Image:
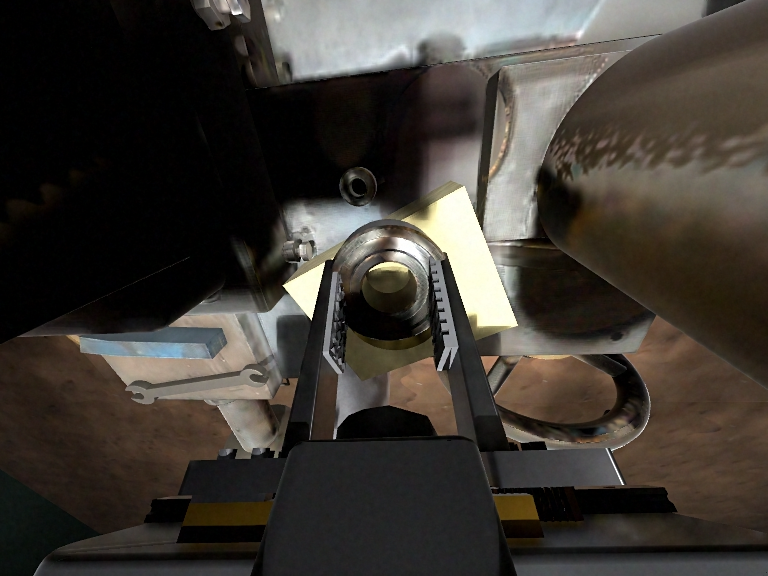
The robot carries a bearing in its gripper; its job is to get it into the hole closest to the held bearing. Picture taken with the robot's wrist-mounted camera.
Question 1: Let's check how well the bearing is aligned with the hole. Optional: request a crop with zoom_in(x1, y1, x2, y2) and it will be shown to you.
zoom_in(160, 130, 500, 470)
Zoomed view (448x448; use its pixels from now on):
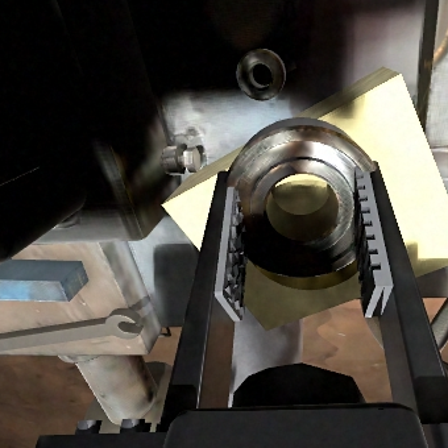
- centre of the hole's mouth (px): (307, 240)
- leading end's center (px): (300, 187)
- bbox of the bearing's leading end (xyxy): [233, 117, 369, 247]
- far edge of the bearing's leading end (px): (297, 247)
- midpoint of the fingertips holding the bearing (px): (299, 191)
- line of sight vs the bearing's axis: 18 deg
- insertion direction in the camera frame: [0.06, -0.47, 0.88]
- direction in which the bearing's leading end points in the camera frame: [-0.01, -0.37, 0.93]
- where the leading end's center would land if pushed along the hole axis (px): (301, 183)
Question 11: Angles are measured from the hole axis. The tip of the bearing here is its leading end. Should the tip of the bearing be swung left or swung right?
It should be swung right.
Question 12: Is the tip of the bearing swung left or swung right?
It's swung left.
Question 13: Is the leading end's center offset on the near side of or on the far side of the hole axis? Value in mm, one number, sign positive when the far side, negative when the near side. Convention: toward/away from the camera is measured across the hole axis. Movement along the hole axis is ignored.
-25.1
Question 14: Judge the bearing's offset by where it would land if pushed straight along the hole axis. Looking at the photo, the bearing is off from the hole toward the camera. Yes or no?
Yes
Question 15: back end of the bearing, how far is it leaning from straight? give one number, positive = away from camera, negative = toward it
-6°
